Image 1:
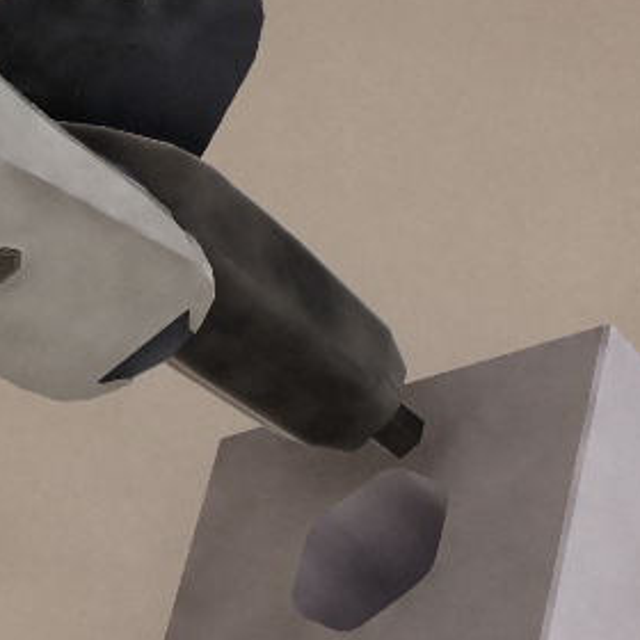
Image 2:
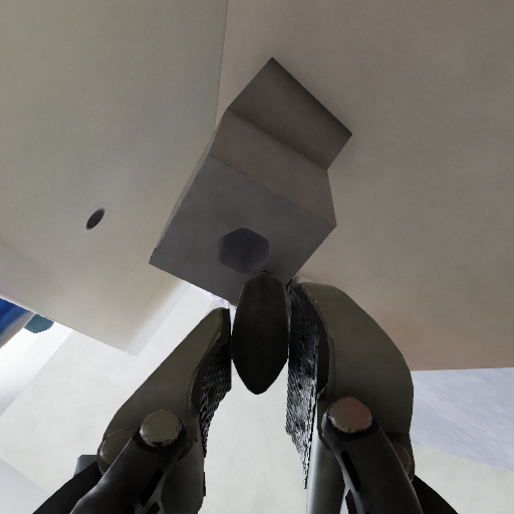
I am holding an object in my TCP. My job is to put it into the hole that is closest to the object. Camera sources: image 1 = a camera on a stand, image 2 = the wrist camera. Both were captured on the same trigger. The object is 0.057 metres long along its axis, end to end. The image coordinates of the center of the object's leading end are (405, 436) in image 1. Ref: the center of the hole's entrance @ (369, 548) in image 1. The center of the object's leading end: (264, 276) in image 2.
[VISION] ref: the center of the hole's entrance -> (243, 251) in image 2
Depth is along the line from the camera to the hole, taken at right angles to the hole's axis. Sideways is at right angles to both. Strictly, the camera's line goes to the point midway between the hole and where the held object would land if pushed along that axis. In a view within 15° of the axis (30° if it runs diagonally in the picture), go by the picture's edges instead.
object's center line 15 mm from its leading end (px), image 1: (311, 363)
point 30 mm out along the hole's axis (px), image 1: (193, 387)
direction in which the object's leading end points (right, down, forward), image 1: [0.64, 0.50, 0.58]
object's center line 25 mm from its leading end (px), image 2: (261, 316)
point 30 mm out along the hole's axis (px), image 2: (235, 304)
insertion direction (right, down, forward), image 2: [0.06, -0.59, 0.81]
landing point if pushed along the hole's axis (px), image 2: (265, 271)
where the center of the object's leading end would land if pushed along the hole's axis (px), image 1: (420, 450)

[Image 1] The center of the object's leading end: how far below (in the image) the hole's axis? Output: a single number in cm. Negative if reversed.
-1.14

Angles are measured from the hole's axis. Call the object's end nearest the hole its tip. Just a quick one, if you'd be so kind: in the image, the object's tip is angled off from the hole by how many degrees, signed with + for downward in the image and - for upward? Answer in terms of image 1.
-5°

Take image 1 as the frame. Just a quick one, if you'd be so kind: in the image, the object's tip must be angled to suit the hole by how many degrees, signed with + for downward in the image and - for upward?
+5°
